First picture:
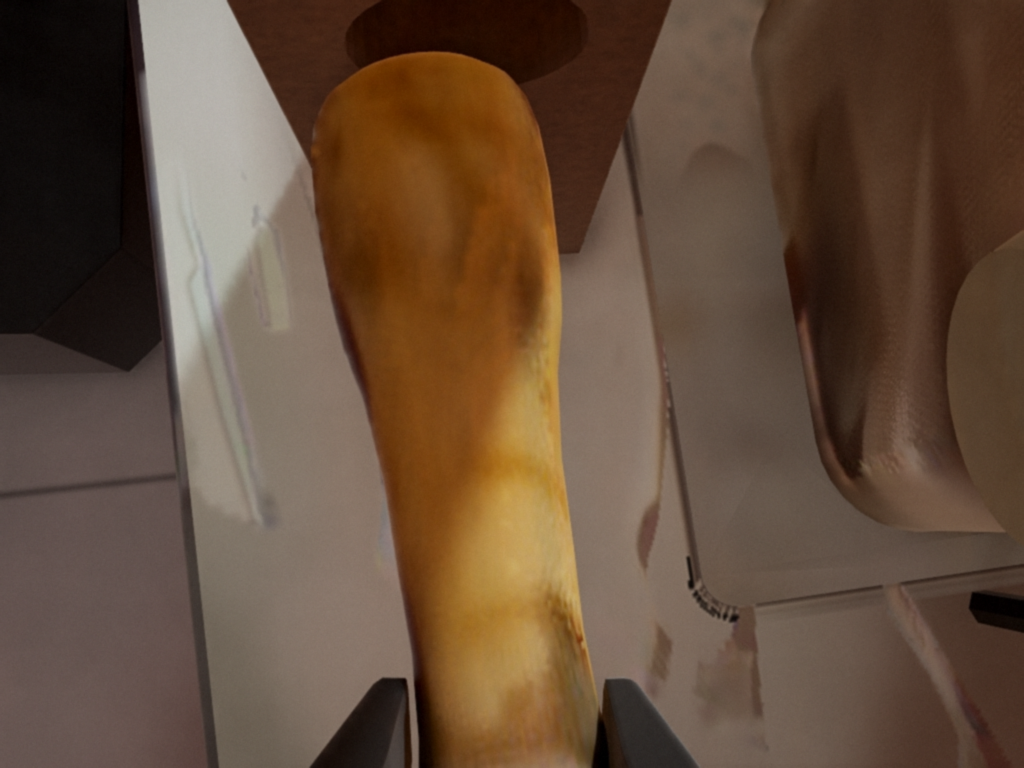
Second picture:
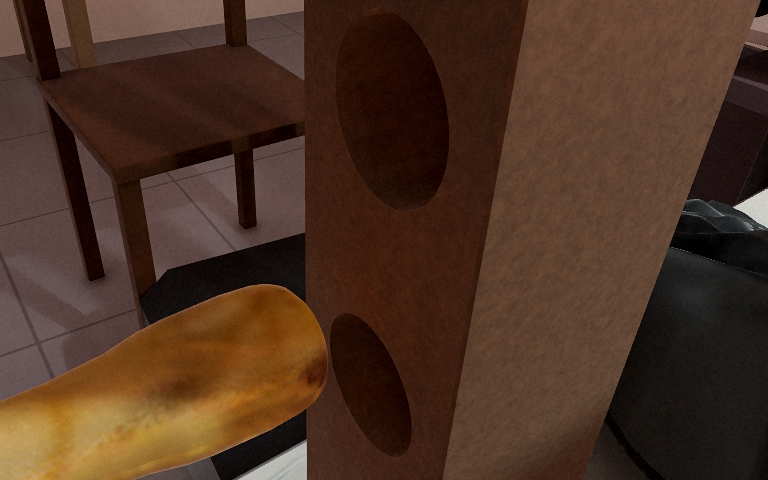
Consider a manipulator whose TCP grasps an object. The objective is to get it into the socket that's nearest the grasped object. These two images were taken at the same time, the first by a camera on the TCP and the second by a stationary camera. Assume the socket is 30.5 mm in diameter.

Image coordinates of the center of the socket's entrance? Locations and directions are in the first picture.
x=468, y=42

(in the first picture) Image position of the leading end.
x=416, y=75

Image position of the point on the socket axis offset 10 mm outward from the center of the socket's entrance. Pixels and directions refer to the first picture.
x=473, y=119

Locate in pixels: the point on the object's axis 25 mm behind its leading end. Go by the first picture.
x=447, y=294

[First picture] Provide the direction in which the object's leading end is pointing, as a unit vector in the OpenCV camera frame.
[-0.15, -0.98, 0.14]

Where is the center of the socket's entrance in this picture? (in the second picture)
x=367, y=384

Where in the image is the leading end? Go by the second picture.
x=310, y=333

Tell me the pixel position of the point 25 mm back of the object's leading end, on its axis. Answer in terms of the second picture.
x=185, y=387

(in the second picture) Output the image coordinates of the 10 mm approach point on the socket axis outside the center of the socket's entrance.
x=324, y=404

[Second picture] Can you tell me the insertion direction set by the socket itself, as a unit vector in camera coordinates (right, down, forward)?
[0.83, -0.27, 0.48]

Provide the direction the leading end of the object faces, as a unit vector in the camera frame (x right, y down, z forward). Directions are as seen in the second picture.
[0.79, -0.29, 0.55]

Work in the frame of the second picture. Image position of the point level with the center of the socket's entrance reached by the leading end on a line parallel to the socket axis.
x=353, y=316

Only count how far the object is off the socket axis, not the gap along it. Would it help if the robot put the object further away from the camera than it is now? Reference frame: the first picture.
Yes

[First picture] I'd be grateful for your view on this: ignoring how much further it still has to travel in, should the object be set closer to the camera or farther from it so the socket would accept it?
farther

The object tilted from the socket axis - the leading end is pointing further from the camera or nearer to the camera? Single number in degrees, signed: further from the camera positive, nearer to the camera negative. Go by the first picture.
2

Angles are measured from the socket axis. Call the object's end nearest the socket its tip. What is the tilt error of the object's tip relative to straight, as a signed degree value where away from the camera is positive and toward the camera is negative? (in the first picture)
+2°
